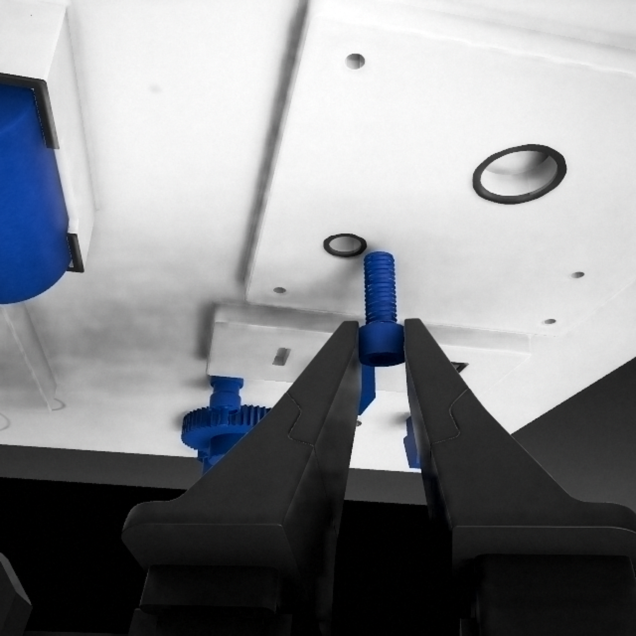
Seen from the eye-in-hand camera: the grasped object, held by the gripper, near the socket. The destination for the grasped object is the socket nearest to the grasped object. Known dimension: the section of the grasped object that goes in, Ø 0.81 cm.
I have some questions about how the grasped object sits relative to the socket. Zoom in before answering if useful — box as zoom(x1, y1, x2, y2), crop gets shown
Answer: zoom(300, 190, 460, 350)
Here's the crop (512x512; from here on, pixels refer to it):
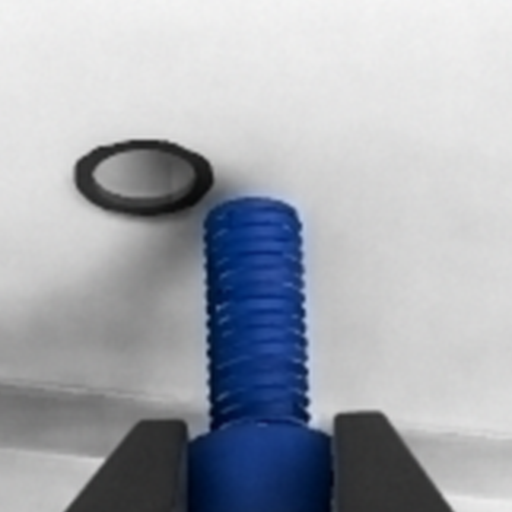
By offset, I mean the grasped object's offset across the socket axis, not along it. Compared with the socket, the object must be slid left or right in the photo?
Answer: Left
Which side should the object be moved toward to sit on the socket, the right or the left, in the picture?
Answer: left
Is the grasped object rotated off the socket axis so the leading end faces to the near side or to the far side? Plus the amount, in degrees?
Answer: 6° to the near side
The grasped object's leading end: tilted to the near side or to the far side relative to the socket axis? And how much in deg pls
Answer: 6° to the near side
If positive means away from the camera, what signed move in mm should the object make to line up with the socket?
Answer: +1 mm
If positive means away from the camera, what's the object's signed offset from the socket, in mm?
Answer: -1 mm
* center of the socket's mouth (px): (144, 178)
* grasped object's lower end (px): (252, 219)
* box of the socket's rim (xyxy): [91, 149, 195, 206]
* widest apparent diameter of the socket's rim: 104 px
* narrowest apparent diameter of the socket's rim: 57 px
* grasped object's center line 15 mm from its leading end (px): (258, 387)
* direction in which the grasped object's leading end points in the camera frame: [0.00, -0.93, 0.36]
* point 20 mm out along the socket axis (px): (145, 388)
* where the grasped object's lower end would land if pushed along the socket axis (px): (250, 170)
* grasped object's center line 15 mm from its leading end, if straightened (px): (257, 379)
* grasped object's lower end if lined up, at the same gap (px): (144, 227)
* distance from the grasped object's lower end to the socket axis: 9 mm
